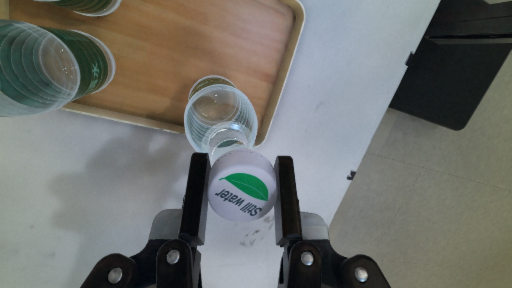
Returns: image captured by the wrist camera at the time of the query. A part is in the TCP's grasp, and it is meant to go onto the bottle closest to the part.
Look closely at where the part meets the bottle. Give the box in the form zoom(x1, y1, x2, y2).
zoom(160, 110, 290, 240)
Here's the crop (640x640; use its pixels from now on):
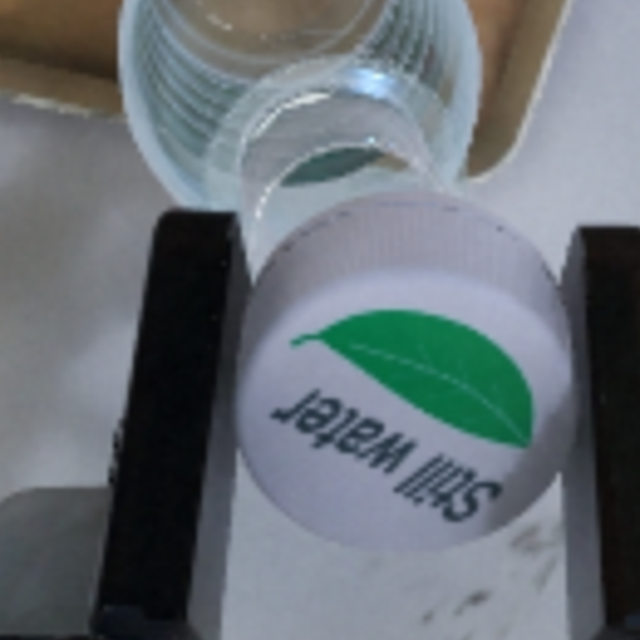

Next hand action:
Tilt the part's back end 9° to the right, pivoting on its leading end. Shift the part 2 mm to the left and 2 mm toward the viewer. Then slide it straight on.

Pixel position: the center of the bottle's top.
(352, 234)

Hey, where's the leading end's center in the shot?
(406, 333)

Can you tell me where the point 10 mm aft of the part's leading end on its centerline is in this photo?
(406, 389)

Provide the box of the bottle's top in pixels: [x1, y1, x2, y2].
[243, 133, 456, 328]

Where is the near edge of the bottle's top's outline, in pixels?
(321, 138)

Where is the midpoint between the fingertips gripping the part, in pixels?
(408, 258)

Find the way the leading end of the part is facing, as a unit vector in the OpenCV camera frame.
[-0.06, -0.40, 0.91]

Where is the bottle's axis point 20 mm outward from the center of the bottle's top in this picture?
(376, 313)

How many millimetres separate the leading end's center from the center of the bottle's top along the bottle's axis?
23 mm

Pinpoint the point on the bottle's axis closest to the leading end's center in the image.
(380, 327)

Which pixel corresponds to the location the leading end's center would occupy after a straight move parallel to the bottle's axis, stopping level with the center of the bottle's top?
(374, 240)
